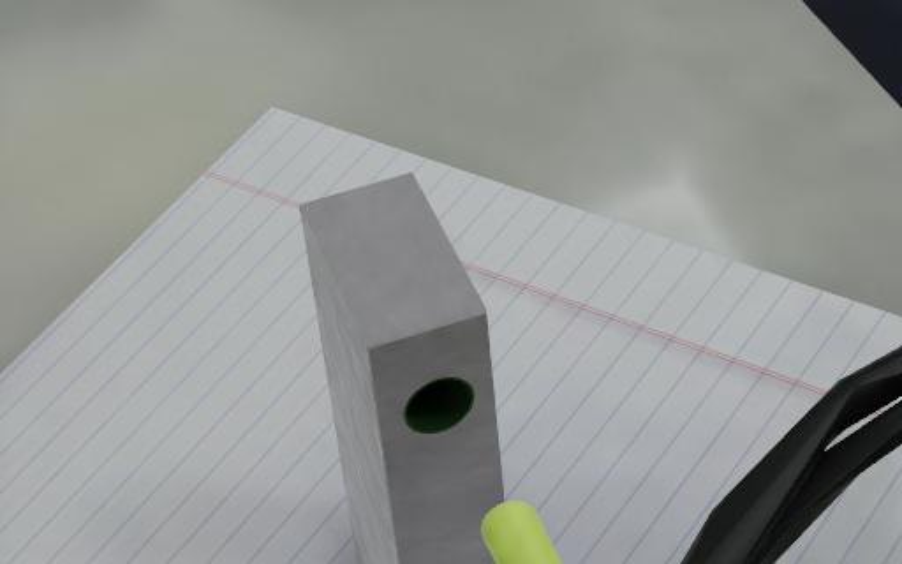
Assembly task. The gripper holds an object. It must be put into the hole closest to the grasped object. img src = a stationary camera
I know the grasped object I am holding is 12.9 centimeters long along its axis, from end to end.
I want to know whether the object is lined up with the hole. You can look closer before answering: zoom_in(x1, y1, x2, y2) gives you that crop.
zoom_in(320, 204, 680, 564)
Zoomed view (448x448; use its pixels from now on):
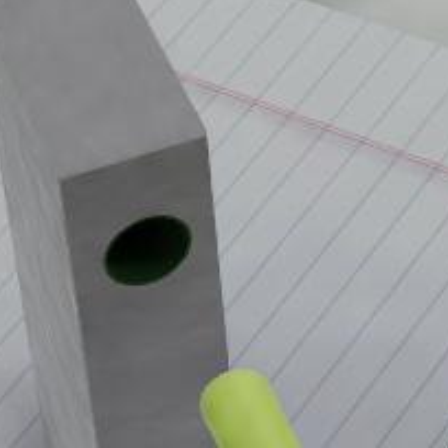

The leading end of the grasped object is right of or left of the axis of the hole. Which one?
Right

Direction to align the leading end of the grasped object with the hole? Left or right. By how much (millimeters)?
Left, 1.8 mm

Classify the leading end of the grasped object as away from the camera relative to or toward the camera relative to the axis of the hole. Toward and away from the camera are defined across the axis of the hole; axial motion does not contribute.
Toward

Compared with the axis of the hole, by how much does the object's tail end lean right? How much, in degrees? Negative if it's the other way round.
0

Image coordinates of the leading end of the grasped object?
(230, 389)

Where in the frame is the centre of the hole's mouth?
(148, 250)

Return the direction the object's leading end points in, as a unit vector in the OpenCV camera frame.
[-0.32, -0.62, 0.72]

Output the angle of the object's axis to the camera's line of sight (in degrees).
50 degrees

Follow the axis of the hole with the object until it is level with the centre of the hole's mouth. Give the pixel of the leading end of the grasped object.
(150, 230)

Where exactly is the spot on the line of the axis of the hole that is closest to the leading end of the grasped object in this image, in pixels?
(226, 409)
